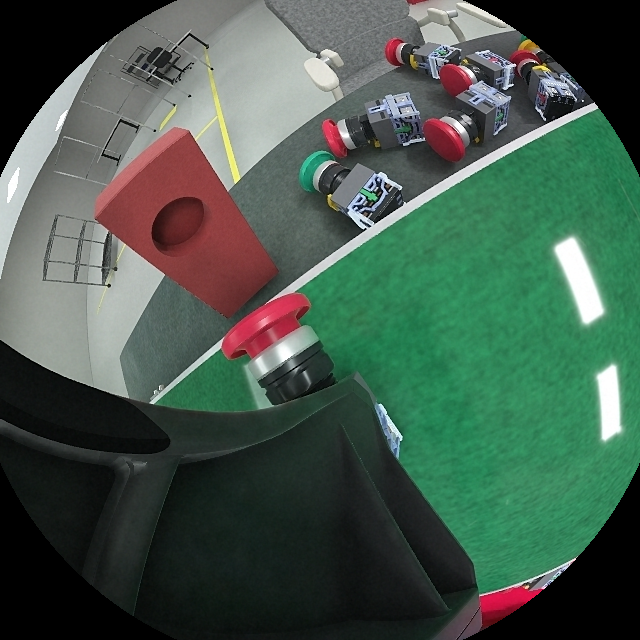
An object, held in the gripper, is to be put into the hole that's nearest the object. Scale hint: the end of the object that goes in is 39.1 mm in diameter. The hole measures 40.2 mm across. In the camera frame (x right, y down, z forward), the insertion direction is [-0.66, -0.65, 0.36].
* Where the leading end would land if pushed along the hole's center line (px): (188, 226)
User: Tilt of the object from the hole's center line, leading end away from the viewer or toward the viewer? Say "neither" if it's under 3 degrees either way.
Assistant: Toward
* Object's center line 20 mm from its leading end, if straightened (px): (290, 352)
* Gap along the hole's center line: 83.7 mm
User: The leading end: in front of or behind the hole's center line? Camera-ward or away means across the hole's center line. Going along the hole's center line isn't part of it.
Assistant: Behind
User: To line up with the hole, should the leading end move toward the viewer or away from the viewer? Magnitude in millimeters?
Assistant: 1.8 mm toward
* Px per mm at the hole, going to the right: 1.7
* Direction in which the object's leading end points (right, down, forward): [-0.56, -0.82, 0.07]
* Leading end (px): (259, 316)
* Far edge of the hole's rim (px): (197, 248)
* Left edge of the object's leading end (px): (222, 340)
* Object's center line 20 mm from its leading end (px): (287, 359)
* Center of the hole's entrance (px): (182, 228)
